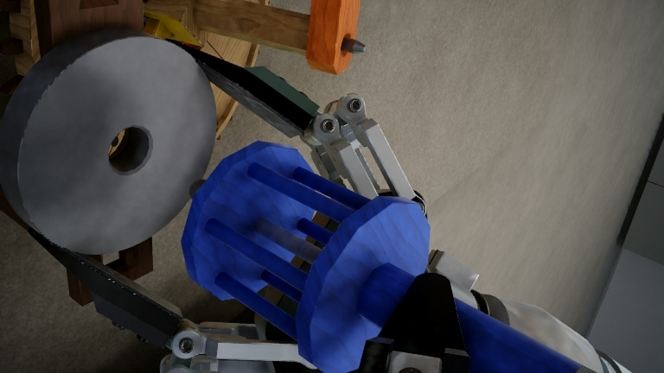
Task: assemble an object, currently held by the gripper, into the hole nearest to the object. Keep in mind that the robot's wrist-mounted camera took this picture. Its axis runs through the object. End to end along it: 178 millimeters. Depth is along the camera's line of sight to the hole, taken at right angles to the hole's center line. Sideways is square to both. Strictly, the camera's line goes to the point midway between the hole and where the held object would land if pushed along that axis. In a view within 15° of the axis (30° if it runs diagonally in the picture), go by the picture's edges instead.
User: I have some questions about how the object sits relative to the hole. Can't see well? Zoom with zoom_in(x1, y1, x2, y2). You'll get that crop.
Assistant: zoom_in(70, 80, 280, 290)
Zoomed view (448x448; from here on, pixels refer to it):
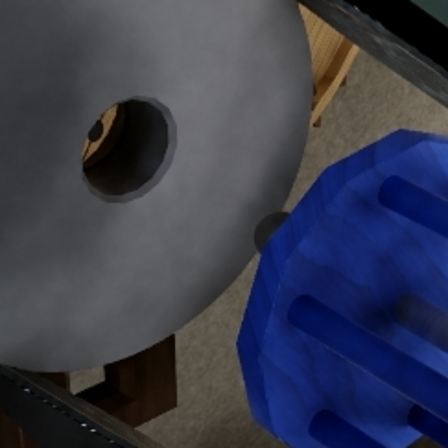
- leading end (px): (263, 227)
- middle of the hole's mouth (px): (130, 149)
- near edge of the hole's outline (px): (93, 128)
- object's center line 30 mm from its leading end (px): (395, 303)
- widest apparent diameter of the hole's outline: 106 px
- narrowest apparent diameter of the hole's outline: 80 px
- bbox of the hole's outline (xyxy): [84, 99, 173, 199]
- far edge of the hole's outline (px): (164, 169)
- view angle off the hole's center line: 42°
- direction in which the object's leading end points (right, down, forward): [-0.74, -0.35, 0.57]
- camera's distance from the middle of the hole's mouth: 23.0 cm
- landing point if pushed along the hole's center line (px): (140, 157)
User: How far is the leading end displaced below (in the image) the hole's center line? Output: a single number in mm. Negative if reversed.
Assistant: 0.2
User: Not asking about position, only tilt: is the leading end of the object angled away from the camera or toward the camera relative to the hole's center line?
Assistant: away
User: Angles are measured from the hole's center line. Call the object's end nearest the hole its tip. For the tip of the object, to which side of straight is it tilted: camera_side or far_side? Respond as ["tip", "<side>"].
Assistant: ["tip", "far_side"]
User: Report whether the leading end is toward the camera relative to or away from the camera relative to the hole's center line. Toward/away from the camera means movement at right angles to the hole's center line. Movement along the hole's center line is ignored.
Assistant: away
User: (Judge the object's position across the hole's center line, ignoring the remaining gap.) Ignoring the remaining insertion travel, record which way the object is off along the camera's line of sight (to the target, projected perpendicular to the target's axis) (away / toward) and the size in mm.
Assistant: Away, 2.7 mm
